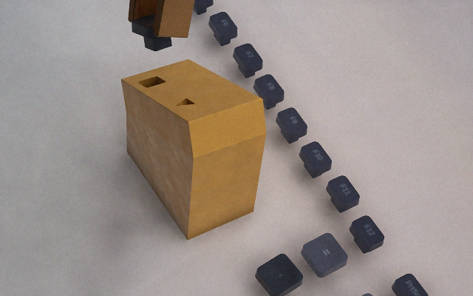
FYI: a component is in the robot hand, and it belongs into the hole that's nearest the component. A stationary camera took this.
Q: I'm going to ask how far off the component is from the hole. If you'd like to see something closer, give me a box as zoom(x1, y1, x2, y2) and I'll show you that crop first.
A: zoom(110, 10, 210, 110)
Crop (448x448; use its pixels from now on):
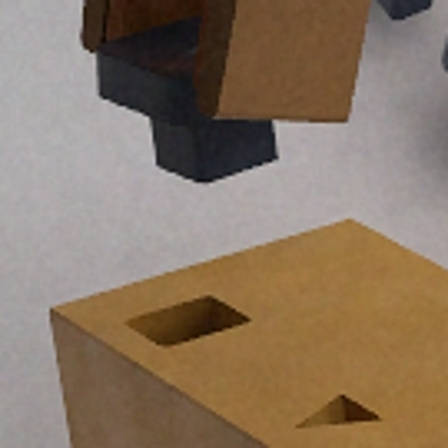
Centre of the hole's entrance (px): (187, 321)
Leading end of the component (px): (217, 162)
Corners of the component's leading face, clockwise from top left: (153, 165), (231, 139), (281, 158), (203, 185)
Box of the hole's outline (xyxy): [120, 294, 254, 348]
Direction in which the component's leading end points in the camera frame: [0.10, 0.90, 0.42]
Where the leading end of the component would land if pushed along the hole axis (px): (243, 336)
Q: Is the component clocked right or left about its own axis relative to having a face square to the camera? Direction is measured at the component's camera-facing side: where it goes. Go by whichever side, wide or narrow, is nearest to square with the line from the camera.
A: Right
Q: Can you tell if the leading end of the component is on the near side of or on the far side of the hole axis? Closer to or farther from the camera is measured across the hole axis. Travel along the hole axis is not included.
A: Near side
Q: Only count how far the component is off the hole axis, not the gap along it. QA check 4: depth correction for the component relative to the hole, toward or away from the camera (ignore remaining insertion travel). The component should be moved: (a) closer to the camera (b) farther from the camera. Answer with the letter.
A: b
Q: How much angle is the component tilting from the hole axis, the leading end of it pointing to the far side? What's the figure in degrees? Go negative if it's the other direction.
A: 0
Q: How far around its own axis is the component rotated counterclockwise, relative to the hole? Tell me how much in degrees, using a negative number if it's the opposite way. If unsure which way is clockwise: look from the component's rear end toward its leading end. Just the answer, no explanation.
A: 6
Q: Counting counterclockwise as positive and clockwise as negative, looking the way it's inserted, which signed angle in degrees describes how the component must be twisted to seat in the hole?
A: -6°
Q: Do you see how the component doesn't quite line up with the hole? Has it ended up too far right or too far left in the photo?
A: It's ended up too far right.
